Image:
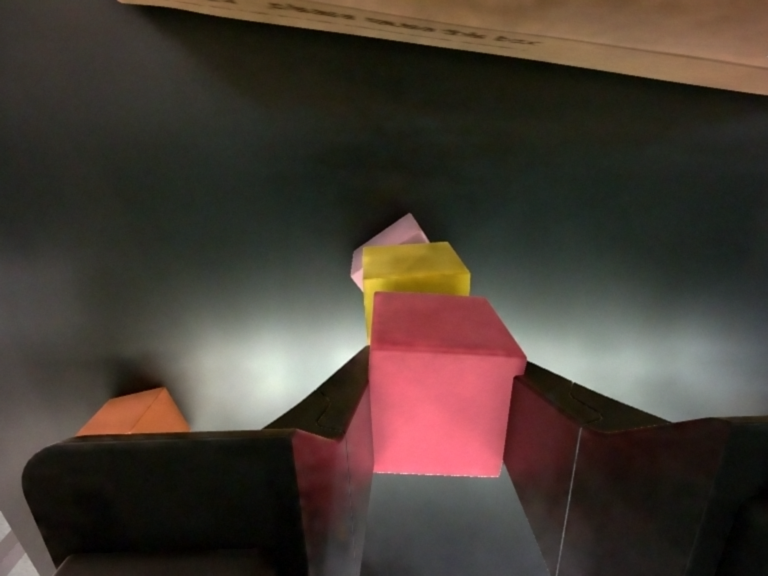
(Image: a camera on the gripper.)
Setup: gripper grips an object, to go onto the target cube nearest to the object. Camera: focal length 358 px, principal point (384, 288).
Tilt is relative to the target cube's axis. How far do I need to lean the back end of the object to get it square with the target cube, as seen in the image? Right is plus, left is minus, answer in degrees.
1.8°

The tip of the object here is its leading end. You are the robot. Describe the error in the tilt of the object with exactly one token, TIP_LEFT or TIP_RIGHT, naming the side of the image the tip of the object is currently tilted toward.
TIP_RIGHT

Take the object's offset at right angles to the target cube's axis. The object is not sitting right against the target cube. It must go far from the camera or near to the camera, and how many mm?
Near to the camera, by 4.5 mm.

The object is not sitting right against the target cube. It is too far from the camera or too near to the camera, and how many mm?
Too far from the camera, by 4.5 mm.

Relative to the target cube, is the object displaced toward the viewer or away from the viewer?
Away from the viewer

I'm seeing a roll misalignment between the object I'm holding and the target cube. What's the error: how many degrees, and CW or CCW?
6.7° CW

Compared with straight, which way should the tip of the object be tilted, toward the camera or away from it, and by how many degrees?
Toward the camera, 2.8°

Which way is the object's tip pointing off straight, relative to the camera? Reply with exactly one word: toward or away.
away
